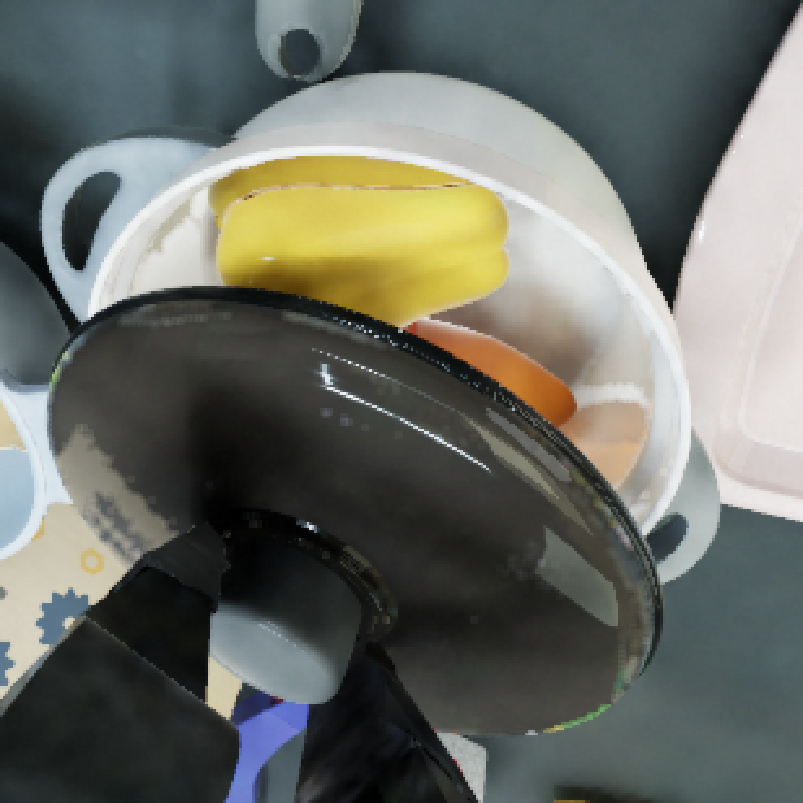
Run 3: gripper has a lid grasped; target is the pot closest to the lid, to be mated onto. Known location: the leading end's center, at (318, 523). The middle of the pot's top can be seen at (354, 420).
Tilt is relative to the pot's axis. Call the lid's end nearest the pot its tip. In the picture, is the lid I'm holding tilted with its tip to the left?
No
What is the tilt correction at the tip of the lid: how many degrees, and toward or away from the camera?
8° away from the camera
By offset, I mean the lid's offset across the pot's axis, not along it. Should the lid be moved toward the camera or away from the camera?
toward the camera
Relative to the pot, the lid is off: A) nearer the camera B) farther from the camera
B
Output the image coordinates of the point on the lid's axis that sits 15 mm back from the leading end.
(286, 592)
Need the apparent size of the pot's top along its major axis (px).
617
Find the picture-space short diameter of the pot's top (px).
445
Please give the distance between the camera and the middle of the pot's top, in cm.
16.4 cm
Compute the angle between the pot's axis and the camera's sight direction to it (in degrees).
44
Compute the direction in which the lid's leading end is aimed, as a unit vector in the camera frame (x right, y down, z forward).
[0.43, -0.62, 0.65]
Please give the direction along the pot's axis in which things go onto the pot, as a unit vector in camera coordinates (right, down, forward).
[0.32, -0.56, 0.76]
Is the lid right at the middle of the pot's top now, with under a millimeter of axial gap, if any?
no
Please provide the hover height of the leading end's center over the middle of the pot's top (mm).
19.8
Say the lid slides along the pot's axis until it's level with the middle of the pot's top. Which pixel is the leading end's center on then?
(342, 448)
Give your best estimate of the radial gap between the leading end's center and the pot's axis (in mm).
8.7
